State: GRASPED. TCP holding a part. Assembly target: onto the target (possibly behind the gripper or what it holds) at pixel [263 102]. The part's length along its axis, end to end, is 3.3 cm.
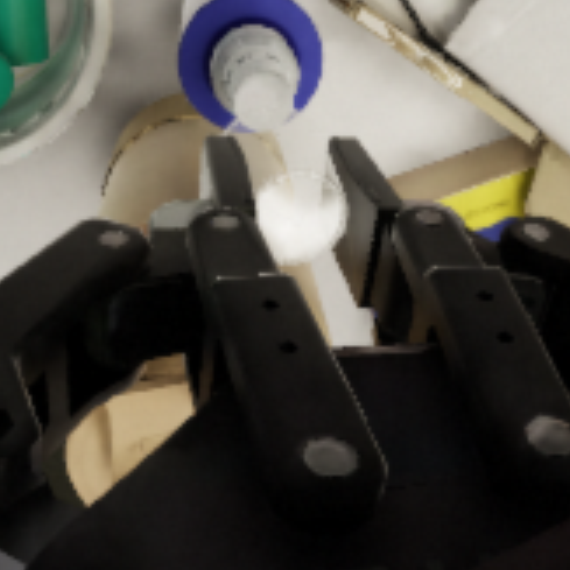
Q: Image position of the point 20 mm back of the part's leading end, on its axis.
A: (285, 193)
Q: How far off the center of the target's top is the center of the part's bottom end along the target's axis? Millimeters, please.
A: Hard to tell at this size: roughly 15 to 38 mm. A closer look would help.
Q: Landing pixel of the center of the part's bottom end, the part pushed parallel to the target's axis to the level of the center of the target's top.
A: (259, 119)
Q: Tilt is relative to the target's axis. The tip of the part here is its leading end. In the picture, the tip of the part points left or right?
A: left
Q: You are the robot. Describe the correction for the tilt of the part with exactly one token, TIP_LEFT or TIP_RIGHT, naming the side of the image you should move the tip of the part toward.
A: TIP_RIGHT
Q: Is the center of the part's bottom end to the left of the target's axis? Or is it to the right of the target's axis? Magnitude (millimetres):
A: 2.3 mm left
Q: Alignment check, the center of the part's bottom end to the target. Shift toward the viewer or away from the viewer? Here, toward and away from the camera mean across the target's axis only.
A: toward
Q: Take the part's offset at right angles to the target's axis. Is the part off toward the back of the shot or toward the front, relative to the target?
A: Toward the back
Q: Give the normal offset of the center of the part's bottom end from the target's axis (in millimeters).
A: 5.1
